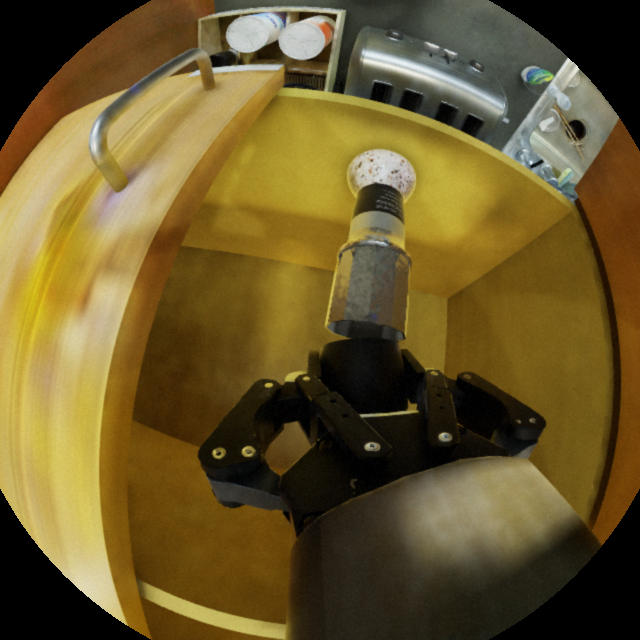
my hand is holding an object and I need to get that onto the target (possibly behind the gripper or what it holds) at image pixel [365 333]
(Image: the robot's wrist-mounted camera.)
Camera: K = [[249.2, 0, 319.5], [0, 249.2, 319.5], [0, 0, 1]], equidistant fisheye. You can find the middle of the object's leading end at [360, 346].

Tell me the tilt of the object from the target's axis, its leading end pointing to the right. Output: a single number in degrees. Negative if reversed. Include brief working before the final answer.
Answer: Leading end at [360, 346]
30 mm back along its center line: [362, 392]
If it were straight, that would be at [352, 391]
The difference has a component of 9.1 px to the right
At about 1.56 px/mm, that's 9.1 / 1.56 = 5.8 mm
Its back end leans asin(5.8 / 30) = 11° that way, so its leading end points to the left
So: -11
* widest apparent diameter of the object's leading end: 78 px
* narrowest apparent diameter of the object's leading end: 15 px
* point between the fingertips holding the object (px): [357, 361]
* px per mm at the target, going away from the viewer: 0.4
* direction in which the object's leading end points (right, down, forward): [-0.01, -0.95, 0.30]
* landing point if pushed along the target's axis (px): [361, 337]
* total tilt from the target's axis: 11°
